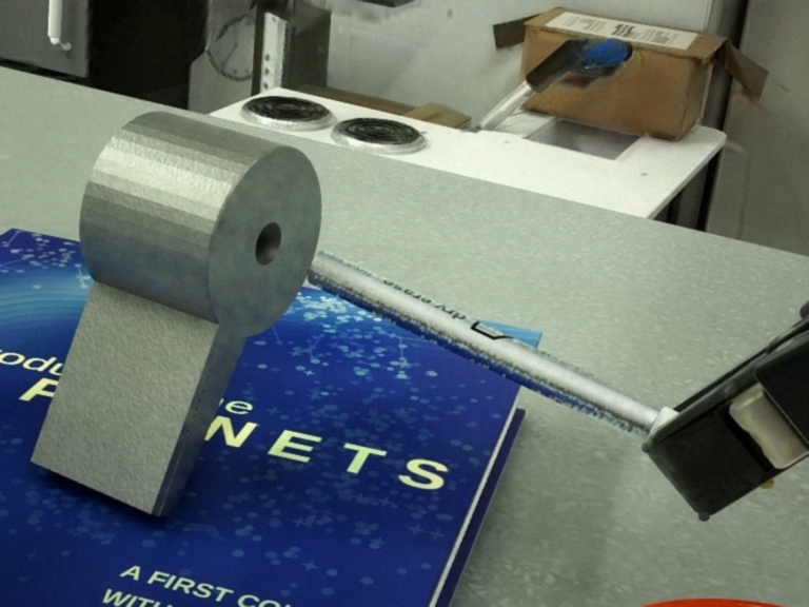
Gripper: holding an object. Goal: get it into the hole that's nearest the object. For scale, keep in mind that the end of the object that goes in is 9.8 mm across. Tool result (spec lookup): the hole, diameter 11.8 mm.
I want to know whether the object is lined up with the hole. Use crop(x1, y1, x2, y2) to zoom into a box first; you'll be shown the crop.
crop(230, 130, 460, 360)
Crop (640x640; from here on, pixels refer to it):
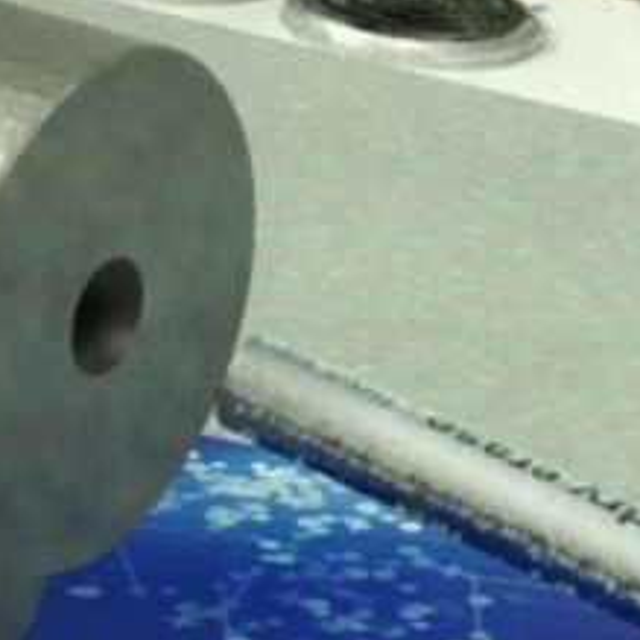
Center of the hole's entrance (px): (107, 317)
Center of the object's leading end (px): (240, 378)
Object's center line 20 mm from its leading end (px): (418, 462)
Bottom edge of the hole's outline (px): (88, 376)
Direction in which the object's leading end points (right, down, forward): [-0.85, -0.40, 0.35]
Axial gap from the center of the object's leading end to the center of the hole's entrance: 13.5 mm
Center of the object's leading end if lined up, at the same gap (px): (225, 354)
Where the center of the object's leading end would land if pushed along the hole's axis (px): (123, 341)

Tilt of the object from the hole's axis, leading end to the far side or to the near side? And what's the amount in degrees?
4° to the near side

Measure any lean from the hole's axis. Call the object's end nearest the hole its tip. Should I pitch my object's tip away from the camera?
Yes.

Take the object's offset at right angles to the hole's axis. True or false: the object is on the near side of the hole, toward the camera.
False

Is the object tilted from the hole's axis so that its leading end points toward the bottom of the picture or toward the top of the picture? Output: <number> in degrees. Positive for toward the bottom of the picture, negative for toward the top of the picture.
-7

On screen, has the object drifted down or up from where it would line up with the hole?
Down

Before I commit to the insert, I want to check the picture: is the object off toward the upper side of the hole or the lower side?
It's off toward the lower side in the picture.
